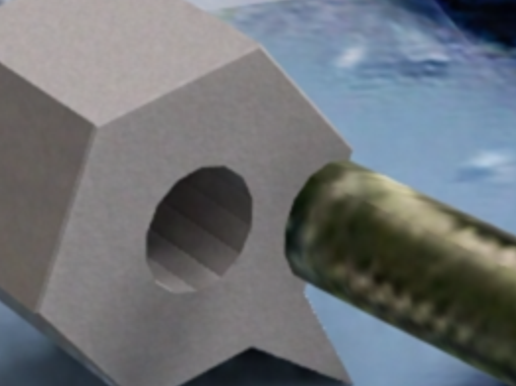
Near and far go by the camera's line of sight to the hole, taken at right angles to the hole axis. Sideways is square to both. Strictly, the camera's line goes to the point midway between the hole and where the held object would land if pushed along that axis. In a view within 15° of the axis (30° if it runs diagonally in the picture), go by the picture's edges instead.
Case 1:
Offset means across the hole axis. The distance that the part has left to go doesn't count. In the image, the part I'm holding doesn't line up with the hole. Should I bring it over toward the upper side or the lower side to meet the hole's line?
lower

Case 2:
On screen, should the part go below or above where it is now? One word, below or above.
below

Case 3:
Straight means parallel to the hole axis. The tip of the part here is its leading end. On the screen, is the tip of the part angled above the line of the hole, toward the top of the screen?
No

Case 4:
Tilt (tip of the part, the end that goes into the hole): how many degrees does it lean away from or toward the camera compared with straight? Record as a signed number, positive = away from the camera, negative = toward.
-3.2°

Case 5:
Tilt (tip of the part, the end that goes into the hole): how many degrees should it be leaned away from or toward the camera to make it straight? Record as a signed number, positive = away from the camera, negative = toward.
3.2°

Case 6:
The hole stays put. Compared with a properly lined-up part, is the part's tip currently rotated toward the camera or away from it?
The tip is rotated 3.2° toward the camera.
